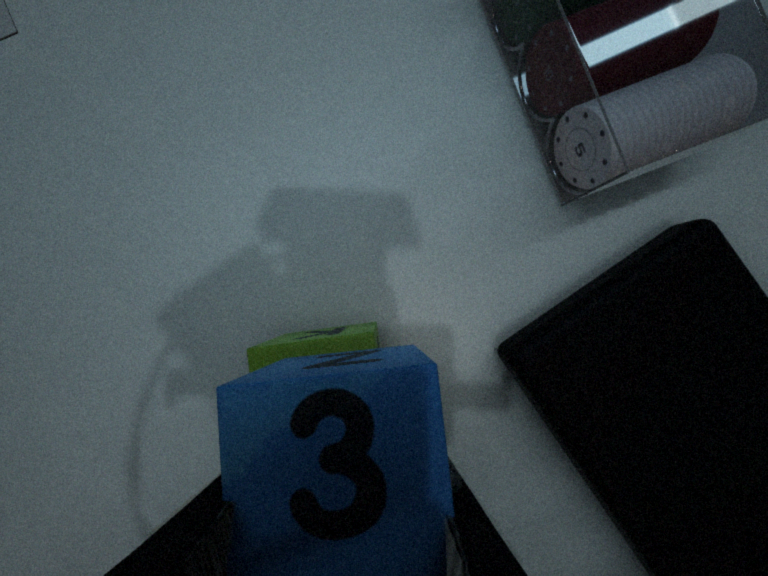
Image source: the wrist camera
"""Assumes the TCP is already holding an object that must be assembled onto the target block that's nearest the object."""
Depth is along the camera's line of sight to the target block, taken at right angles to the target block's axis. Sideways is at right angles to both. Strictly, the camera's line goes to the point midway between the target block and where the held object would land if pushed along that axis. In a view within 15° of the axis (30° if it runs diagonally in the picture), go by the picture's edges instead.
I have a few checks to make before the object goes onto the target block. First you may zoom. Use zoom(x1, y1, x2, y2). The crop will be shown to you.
zoom(150, 186, 540, 576)
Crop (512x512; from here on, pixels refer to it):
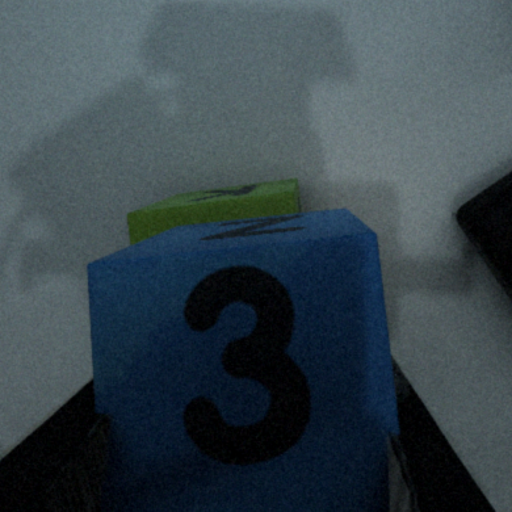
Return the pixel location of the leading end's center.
(270, 305)
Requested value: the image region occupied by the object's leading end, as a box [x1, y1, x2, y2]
[176, 207, 367, 408]
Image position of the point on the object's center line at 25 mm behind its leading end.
(261, 340)
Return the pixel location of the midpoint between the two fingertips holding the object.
(268, 337)
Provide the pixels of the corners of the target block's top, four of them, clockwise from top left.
(124, 212), (294, 190), (316, 357), (145, 380)
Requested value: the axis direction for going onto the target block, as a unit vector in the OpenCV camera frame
[0.00, 0.02, 1.00]
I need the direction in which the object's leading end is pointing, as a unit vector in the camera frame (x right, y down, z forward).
[-0.01, 0.09, 1.00]
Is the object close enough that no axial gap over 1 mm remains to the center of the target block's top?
no
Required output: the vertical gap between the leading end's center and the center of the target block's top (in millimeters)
6.2
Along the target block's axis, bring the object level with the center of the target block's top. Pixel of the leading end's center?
(272, 297)
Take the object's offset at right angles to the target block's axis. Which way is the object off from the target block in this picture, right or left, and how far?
Right, 15.6 mm
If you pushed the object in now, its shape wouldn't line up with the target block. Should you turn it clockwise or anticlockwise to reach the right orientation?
Turn it anticlockwise.
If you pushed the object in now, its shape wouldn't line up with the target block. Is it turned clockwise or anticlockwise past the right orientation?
It's turned clockwise past it.
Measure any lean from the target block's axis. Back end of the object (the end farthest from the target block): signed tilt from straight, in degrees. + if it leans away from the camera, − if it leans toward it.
-3.9°
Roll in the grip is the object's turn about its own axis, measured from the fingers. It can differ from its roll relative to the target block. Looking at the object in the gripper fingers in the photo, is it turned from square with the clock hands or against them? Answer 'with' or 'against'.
against
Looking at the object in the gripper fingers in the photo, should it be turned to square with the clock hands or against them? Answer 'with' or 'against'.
with
